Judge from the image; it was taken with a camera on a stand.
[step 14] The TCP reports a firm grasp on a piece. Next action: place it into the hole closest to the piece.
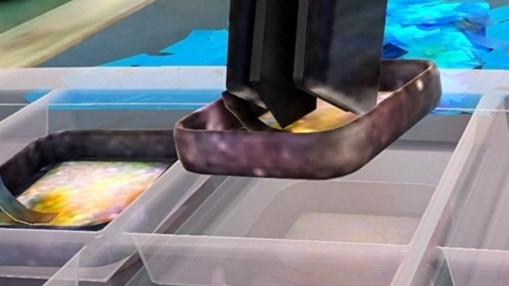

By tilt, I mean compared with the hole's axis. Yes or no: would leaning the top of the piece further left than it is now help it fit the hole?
no
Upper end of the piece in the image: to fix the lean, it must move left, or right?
right
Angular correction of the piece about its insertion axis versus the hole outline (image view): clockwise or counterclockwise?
counterclockwise
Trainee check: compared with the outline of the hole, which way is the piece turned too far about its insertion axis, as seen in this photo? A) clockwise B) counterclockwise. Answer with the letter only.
A
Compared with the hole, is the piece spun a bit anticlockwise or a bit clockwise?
clockwise
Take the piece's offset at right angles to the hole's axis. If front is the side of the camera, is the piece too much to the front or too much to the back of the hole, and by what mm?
Too much to the back, 2.8 mm.
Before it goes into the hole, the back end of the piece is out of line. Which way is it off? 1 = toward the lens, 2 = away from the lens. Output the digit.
2
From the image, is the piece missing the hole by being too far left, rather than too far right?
Yes
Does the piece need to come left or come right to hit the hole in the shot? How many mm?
Right, 1.3 mm
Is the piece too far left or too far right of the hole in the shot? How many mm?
Left, 1.3 mm
